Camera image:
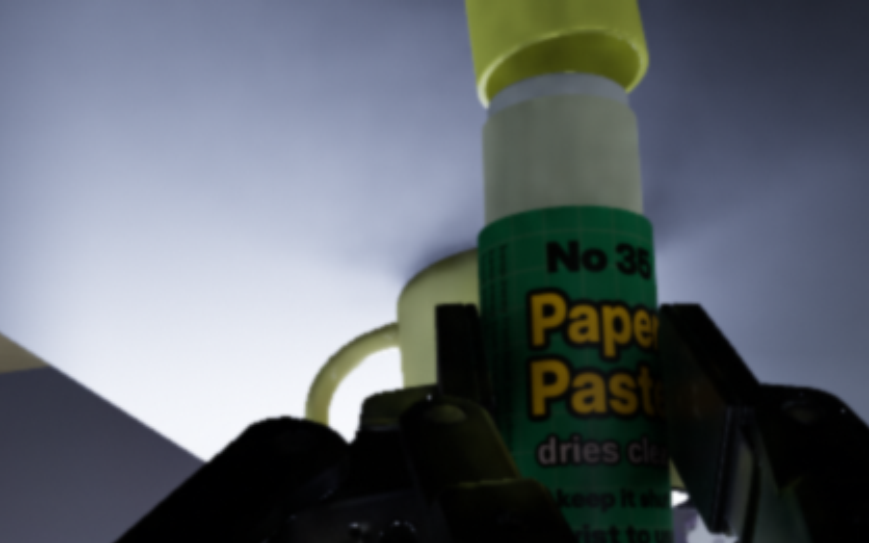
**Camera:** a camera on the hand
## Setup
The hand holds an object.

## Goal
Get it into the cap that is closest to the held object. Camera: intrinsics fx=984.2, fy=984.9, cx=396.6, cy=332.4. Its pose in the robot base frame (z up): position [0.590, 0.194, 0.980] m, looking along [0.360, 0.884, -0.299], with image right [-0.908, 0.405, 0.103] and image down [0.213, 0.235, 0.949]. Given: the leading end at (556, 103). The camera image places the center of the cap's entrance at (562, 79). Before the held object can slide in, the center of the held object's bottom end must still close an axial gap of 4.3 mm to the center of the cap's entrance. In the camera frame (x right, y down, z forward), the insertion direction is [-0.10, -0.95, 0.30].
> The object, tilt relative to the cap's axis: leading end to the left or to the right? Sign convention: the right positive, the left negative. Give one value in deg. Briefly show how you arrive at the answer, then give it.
Leading end at (556, 103)
50 mm back along its center line: (571, 380)
If it were straight, that would be at (603, 373)
The difference has a component of 33.6 px to the left
At about 6.17 px/mm, that's 33.6 / 6.17 = 5.4 mm
Its tail end leans asin(5.4 / 50) = 6° that way, so its leading end points to the right
So: 6

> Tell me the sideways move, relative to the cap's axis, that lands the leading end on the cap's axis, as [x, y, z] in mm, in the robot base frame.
[-1.7, 0.0, 0.0]

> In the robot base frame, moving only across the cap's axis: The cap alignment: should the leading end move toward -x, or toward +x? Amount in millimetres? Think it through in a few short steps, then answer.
Move to the right ≈ 1.7 mm, along [-0.98, 0.17, 0.00]
Move further from the camera ≈ -0.3 mm, along [0.17, 0.98, 0.00]
x: 1.7 × -0.98 + -0.3 × 0.17 = -1.7 mm
So: -x, 1.7 mm

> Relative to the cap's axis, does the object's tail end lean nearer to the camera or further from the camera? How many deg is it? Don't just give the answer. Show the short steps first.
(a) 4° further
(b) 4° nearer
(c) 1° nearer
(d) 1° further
If it were straight, the object would be seen about 61° from end-on
It's seen about 65° from end-on
Its tail end leans 65 - 61 = 4° further from the camera, so its leading end points nearer to the camera
So: a

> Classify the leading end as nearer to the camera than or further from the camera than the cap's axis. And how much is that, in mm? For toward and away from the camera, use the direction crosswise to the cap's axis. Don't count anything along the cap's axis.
Further, 0.3 mm

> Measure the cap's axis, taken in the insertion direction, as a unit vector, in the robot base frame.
[0.00, 0.00, -1.00]

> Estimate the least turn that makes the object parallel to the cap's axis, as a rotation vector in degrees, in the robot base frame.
[2, -7, 0]

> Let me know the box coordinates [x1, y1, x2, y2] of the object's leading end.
[487, 69, 628, 132]

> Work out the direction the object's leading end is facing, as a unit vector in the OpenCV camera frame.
[-0.01, -0.98, 0.22]

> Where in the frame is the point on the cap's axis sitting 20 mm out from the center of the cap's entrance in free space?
(580, 180)

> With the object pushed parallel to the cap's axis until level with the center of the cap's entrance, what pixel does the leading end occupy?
(553, 82)

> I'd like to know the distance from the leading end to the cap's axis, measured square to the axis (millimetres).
1.7 mm
